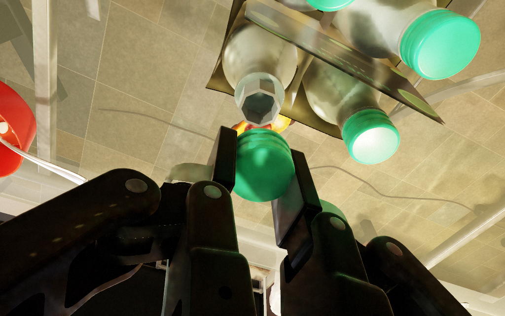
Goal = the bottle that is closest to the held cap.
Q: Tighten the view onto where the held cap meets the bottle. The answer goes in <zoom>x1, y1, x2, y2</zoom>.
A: <zoom>170, 60, 320, 210</zoom>
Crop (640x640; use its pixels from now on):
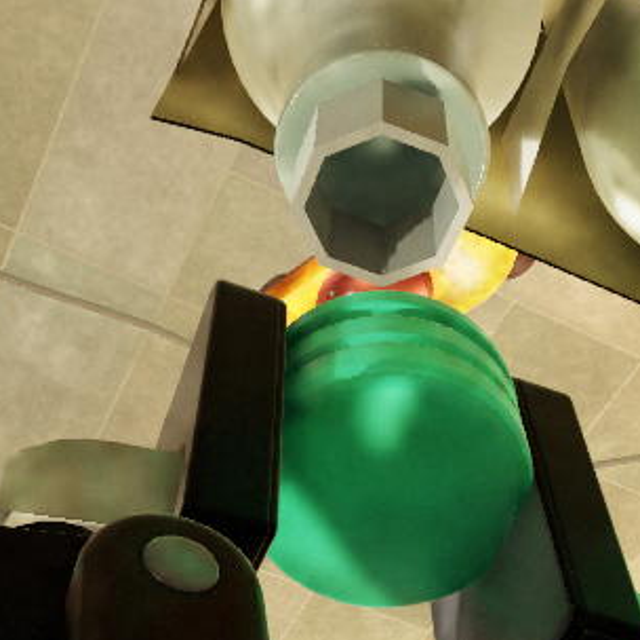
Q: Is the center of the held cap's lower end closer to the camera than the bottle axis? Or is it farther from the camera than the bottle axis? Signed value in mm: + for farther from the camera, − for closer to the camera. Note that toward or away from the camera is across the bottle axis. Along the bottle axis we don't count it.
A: 7.0
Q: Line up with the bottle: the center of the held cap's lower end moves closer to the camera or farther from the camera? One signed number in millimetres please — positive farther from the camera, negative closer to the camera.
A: -7.0
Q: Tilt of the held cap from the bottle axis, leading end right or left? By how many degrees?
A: left, 2°
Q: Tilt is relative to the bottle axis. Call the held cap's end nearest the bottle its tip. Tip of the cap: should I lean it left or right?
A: Right.
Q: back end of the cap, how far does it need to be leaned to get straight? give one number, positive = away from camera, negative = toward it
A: +7°
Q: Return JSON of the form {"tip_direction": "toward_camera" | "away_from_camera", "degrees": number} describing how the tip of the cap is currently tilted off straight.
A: {"tip_direction": "away_from_camera", "degrees": 7}
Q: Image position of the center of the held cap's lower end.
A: [381, 408]
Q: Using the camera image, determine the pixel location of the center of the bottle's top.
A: [380, 207]
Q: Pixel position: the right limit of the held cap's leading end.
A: [513, 406]
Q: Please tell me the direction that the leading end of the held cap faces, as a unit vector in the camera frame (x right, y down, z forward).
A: [-0.02, -0.51, 0.86]
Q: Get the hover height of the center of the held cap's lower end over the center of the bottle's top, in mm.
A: 27.8 mm
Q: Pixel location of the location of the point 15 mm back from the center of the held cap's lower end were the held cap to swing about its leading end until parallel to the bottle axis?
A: [381, 513]
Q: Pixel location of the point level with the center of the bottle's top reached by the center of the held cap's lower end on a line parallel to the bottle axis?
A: [381, 262]
